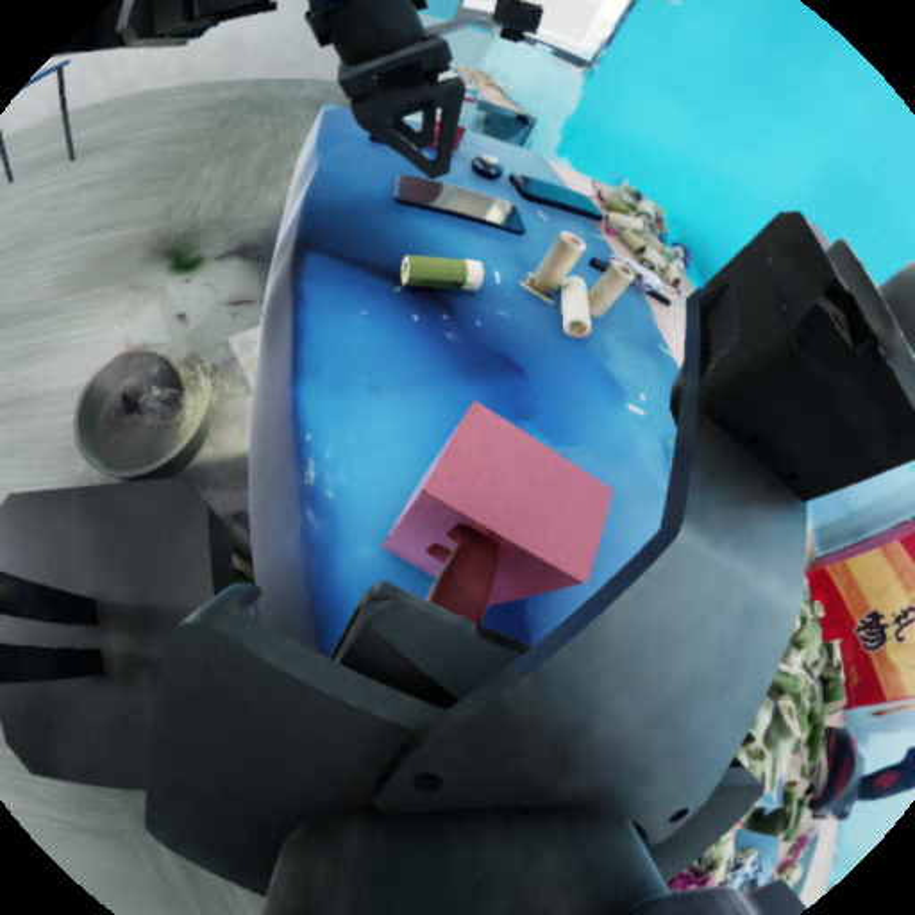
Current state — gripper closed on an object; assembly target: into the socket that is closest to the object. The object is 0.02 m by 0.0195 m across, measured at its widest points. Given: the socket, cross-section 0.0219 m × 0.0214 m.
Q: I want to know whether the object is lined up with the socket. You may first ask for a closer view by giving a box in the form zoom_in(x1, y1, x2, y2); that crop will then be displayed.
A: zoom_in(380, 460, 560, 640)
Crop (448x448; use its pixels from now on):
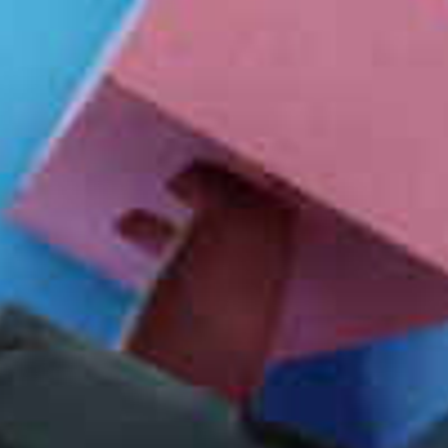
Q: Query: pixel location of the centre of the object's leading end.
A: [240, 233]
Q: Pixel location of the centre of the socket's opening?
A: [240, 206]
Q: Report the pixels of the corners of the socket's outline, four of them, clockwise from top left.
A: [158, 188], [202, 152], [330, 225], [272, 253]
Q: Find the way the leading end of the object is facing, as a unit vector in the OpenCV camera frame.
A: [0.37, -0.77, 0.53]
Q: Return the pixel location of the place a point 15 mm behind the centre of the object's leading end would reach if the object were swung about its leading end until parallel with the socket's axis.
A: [200, 317]
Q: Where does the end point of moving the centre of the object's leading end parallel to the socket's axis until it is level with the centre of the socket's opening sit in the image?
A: [248, 217]
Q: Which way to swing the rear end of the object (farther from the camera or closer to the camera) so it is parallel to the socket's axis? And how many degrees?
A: 0°
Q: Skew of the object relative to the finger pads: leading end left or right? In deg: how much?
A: 0°
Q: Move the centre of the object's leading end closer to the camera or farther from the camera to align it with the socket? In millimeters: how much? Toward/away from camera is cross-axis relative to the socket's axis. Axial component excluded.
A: 2.5 mm closer
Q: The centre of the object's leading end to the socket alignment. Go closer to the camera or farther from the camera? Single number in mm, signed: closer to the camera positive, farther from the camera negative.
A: 2.5
